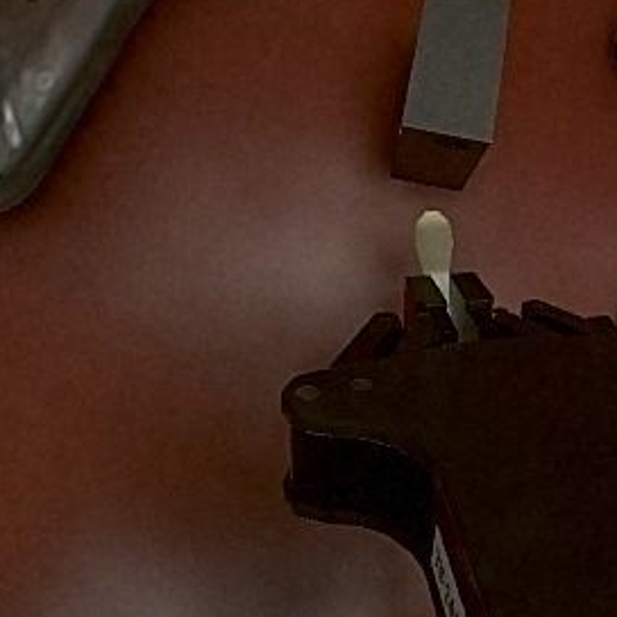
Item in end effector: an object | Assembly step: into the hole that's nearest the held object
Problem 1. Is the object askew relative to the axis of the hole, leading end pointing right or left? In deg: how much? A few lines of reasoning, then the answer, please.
Leading end at [431, 212]
20 mm back along its center line: [436, 281]
If it were straight, that would be at [417, 279]
The difference has a component of 19.3 px right
At about 3.53 px/mm, that's 19.3 / 3.53 = 5.5 mm
Its rear end leans asin(5.5 / 20) = 16° that way, so its leading end points left
=> Left, 16 degrees
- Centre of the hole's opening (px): [450, 143]
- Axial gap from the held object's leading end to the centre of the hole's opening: 20.3 mm
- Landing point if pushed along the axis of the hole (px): [443, 146]
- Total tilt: 16 degrees
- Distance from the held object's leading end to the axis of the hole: 4.2 mm
